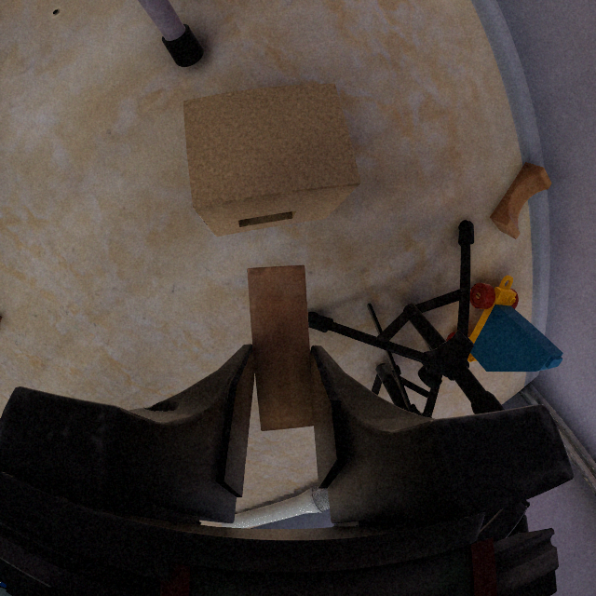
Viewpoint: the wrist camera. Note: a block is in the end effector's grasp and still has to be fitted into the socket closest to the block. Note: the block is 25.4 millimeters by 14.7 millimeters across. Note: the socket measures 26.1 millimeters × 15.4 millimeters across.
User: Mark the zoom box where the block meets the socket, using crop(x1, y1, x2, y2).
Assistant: crop(140, 150, 430, 440)
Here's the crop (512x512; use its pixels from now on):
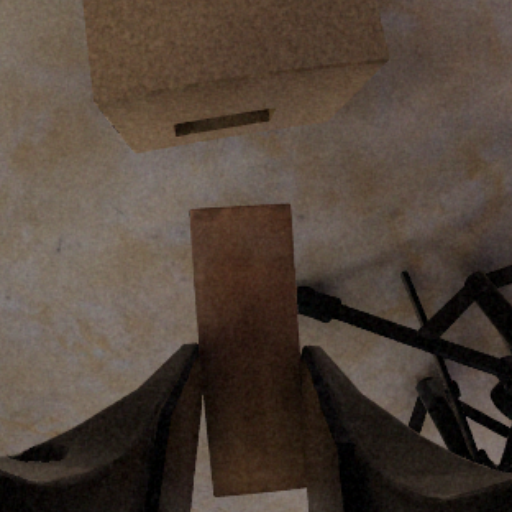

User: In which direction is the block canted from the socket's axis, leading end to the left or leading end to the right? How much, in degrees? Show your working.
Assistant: Leading end at [238, 207]
50 mm back along its center line: [251, 395]
If it were straight, that would be at [273, 392]
The difference has a component of 21.8 px to the left
At about 3.72 px/mm, that's 21.8 / 3.72 = 5.9 mm
Its rear end leans asin(5.9 / 50) = 7° that way, so its leading end points to the right
Answer: 7° right

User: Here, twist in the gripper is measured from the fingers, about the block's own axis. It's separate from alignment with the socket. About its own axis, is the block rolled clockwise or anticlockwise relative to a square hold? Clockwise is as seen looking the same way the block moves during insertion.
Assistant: Clockwise

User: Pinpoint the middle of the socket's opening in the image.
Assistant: [223, 122]

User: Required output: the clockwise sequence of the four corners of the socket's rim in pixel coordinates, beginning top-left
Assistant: [172, 124], [276, 107], [269, 121], [176, 136]

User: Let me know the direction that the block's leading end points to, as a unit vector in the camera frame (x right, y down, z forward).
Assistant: [-0.06, -1.00, -0.04]

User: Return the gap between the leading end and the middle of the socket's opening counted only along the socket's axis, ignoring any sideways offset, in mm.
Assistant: 22.5

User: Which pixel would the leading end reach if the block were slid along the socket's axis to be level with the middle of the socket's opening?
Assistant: [224, 123]
